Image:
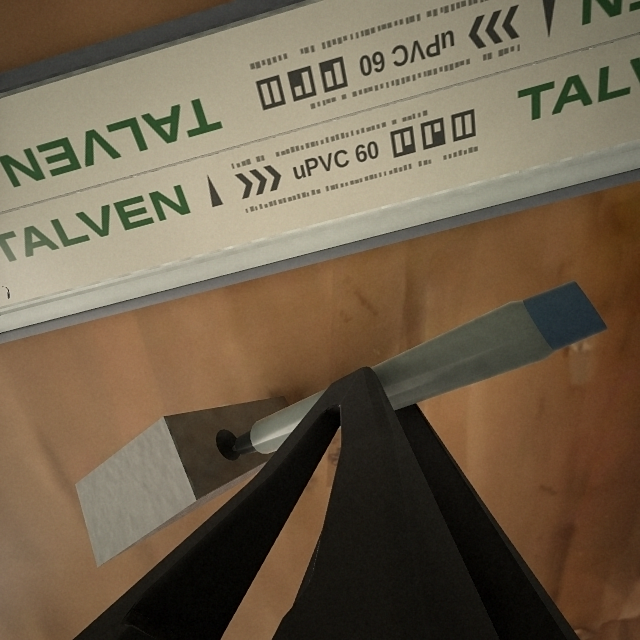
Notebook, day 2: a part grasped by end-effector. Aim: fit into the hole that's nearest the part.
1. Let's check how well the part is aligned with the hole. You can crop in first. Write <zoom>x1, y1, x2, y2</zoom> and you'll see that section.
<zoom>220, 370, 350, 500</zoom>
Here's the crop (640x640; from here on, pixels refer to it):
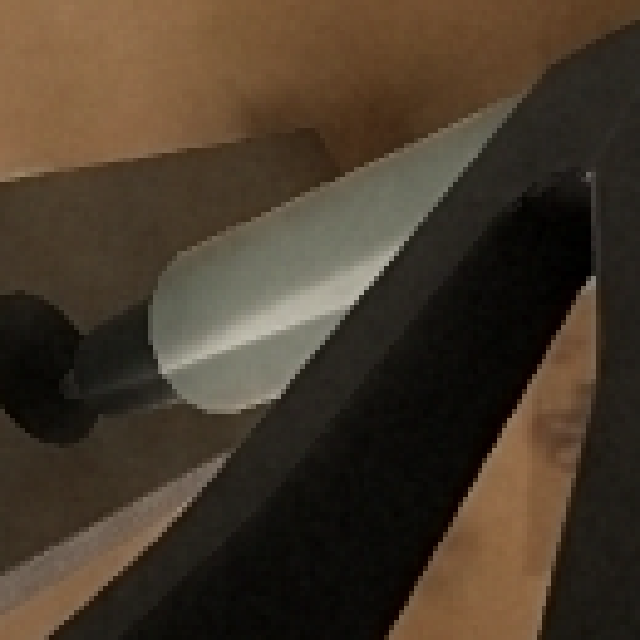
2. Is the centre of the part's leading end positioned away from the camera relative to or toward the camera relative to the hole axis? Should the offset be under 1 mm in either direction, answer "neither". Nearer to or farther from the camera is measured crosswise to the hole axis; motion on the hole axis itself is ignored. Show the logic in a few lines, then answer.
Leading end at (67, 387), hole at (42, 366)
Gap along the axis ≈ 1.5 mm
Pushed straight in, it lands at (55, 395)
Its miss has a component of 2.8 px toward the camera
Scale that way ≈ 7.22 px/mm
Offset = 2.8 / 7.22 = 0.4 mm
=> neither
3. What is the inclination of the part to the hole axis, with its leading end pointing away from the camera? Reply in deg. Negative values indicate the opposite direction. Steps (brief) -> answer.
If it were straight, the part would be seen about 54° from end-on
It's seen about 31° from end-on
Its back end leans 54 - 31 = 23° toward the camera, so its leading end points away from the camera
=> +23
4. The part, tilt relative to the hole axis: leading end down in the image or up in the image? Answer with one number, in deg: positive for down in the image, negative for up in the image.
-7
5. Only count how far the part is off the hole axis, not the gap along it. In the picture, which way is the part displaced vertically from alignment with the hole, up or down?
Down
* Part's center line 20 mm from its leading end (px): (191, 336)
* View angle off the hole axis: 54°
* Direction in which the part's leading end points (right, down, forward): [-0.68, 0.45, 0.58]
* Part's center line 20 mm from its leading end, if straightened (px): (234, 270)
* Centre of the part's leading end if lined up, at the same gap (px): (53, 358)
